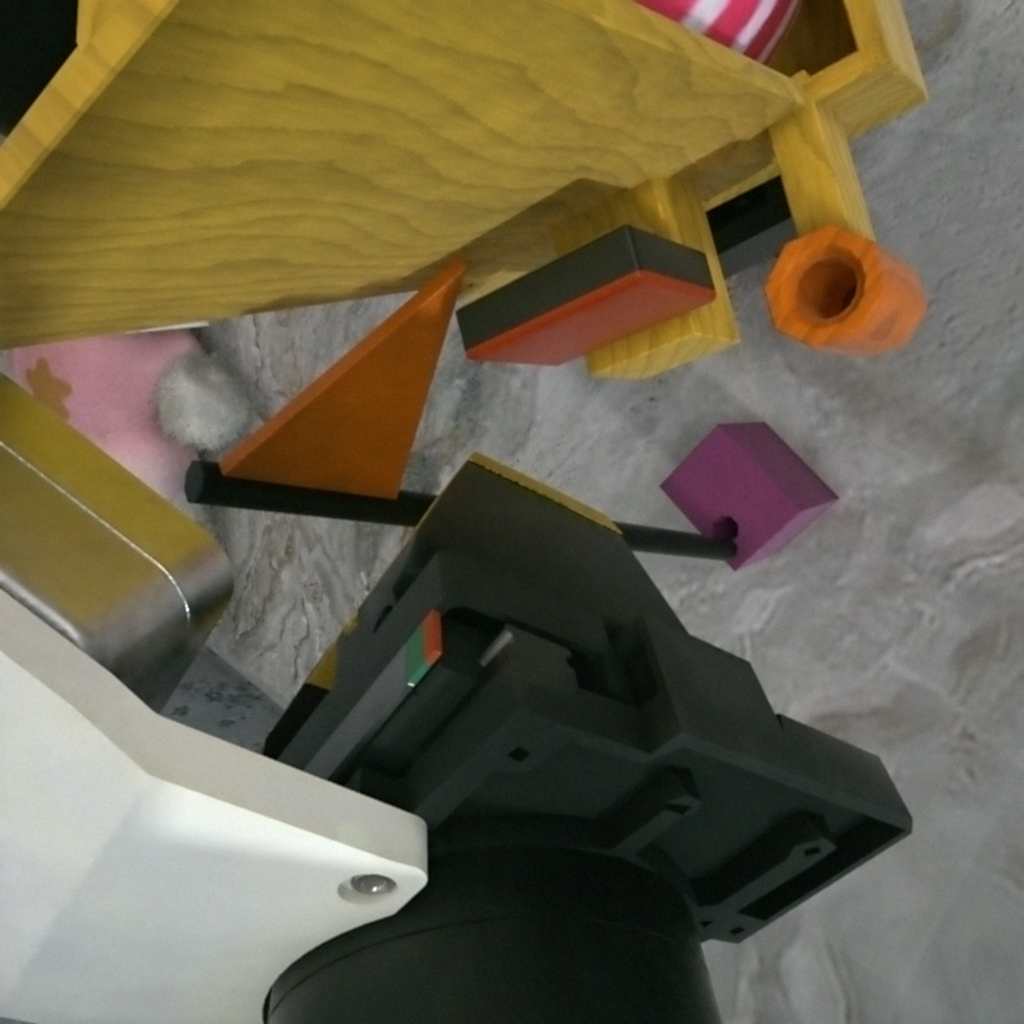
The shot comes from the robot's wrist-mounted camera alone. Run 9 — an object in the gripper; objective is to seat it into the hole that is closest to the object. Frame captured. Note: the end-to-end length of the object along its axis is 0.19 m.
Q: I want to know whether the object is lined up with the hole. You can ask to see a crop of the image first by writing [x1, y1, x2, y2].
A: [680, 500, 790, 610]
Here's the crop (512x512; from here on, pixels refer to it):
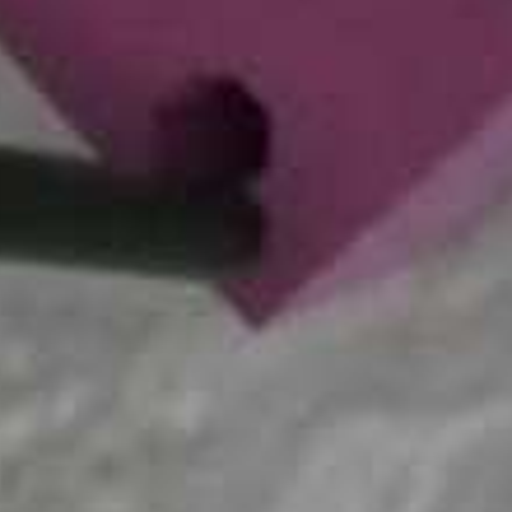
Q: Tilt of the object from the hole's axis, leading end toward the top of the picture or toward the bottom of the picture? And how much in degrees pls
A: Down, 14°
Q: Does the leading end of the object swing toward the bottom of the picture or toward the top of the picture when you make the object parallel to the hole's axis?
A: Up
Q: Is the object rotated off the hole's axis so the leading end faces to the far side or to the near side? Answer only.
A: Near side
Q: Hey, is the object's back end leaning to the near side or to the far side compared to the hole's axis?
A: Far side
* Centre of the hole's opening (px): [211, 136]
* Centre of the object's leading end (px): [230, 233]
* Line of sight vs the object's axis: 30°
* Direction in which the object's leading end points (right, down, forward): [0.70, 0.10, 0.71]
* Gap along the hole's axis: 1.0 mm
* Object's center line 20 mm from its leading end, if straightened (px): [123, 273]
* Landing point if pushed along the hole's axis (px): [235, 231]
